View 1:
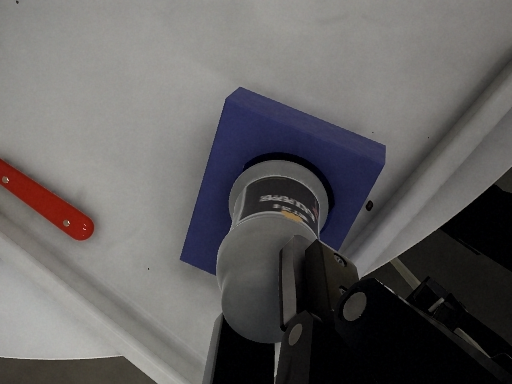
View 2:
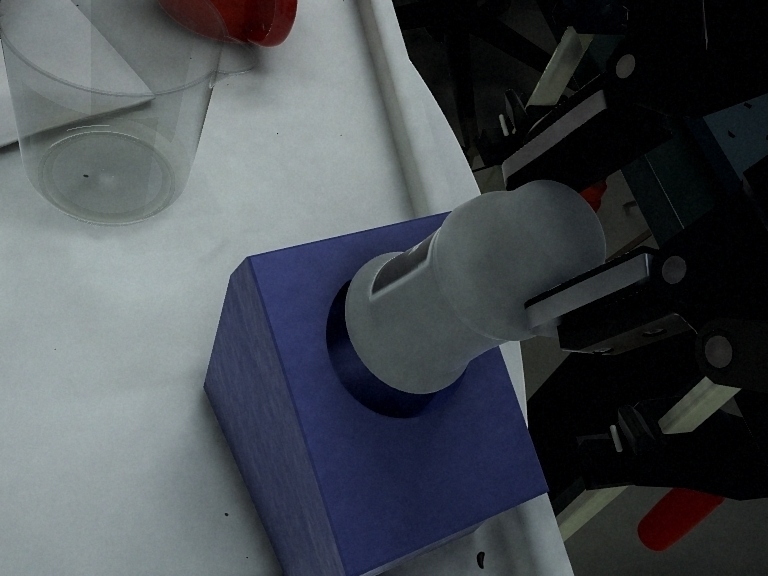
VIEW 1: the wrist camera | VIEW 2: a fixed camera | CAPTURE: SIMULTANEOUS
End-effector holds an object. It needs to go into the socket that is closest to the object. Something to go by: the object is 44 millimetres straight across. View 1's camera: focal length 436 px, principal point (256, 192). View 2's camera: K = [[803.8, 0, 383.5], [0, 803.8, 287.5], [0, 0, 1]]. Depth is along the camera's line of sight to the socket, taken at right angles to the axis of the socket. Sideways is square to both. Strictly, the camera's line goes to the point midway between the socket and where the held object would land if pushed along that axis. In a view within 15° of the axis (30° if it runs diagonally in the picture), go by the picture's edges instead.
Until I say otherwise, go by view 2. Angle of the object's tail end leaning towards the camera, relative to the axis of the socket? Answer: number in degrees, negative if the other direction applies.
-9.0
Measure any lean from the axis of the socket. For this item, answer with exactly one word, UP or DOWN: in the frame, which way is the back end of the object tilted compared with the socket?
UP
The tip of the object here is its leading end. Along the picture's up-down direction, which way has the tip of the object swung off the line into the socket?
Downward
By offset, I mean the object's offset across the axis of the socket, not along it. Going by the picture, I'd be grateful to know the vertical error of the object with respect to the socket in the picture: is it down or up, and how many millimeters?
Up, 3 mm
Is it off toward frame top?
Yes
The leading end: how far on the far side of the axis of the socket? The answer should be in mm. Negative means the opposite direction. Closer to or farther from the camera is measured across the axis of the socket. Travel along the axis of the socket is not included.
0
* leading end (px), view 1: (278, 204)
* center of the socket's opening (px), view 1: (281, 200)
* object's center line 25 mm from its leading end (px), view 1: (274, 234)
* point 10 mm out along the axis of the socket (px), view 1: (277, 211)
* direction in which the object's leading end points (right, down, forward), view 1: [0.10, -0.45, 0.89]
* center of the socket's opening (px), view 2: (400, 339)
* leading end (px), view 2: (408, 323)
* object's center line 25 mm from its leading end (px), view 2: (455, 295)
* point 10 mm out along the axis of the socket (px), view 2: (414, 332)
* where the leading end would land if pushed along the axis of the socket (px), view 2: (395, 329)
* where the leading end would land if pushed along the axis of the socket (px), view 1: (282, 194)
